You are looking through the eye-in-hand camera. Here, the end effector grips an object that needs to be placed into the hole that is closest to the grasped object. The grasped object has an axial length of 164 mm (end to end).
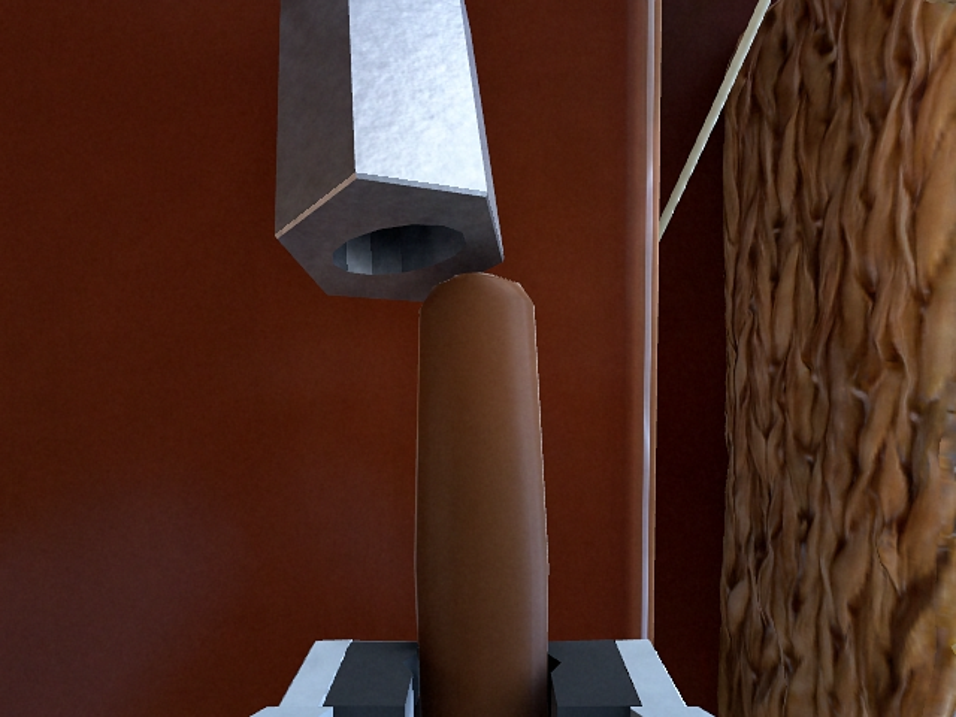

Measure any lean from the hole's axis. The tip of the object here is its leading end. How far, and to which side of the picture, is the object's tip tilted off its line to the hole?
5° to the right
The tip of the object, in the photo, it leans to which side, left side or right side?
right
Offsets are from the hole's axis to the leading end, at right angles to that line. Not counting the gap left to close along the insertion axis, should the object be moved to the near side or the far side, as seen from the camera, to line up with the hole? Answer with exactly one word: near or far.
near
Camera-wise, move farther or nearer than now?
Nearer
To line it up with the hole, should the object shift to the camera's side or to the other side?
the camera's side
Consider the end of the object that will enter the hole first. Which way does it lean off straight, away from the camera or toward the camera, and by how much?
Toward the camera, 16°
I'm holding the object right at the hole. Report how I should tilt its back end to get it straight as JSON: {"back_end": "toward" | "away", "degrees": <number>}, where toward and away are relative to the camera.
{"back_end": "toward", "degrees": 16}
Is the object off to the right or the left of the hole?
It's off to the right.
